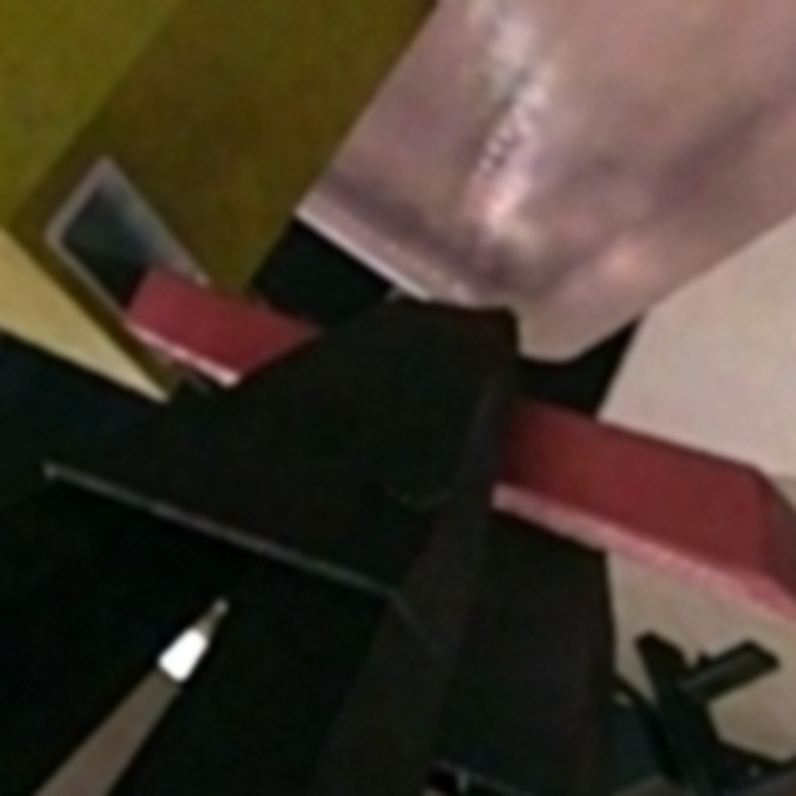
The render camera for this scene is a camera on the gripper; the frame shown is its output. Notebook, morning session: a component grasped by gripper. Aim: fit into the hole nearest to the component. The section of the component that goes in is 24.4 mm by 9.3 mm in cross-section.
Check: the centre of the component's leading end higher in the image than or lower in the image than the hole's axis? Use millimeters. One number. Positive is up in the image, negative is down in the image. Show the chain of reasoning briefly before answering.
Leading end at (193, 327), hole at (137, 266)
Gap along the axis ≈ 8.7 mm
Pushed straight in, it lands at (150, 311)
Its miss has a component of 38.3 px down in the image
Scale that way ≈ 7.38 px/mm
Offset = 38.3 / 7.38 = 5.2 mm
Answer: -5.2
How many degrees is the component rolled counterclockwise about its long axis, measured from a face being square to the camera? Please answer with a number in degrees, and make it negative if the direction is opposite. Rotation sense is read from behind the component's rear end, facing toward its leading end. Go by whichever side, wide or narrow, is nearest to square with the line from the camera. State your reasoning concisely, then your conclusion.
Across its leading end, its midline runs from (178, 357) to (207, 298)
Square to the camera, that would run from (181, 358) to (205, 297)
So it's rolled about 7° clockwise
Answer: -7
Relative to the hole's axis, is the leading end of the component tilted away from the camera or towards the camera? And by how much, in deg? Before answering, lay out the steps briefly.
Leading end at (193, 327)
50 mm back along its center line: (520, 453)
If it were straight, that would be at (524, 450)
The difference has a component of 2.8 px towards the camera
At about 4.63 px/mm, that's 2.8 / 4.63 = 0.6 mm
Its rear end leans asin(0.6 / 50) = 1° that way, so its leading end points away from the camera
Answer: away, 1°
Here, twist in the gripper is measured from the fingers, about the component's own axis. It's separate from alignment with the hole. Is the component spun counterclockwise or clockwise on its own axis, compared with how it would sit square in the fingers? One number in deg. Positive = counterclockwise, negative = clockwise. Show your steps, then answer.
Across its leading end, its midline runs from (178, 357) to (207, 298)
Square in the fingers, that would run from (173, 352) to (213, 303)
So it's rolled about 18° counterclockwise
Answer: +18
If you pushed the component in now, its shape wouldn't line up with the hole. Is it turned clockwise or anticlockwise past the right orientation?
It's turned anticlockwise past it.
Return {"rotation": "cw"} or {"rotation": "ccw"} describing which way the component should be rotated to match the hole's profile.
{"rotation": "cw"}
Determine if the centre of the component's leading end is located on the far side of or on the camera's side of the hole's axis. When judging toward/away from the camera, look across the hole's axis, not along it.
far side
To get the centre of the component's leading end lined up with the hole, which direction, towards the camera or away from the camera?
towards
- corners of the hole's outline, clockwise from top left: (109, 170), (209, 289), (163, 354), (55, 239)
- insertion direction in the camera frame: [-0.70, -0.19, 0.68]
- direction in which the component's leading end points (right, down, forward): [-0.69, -0.20, 0.69]
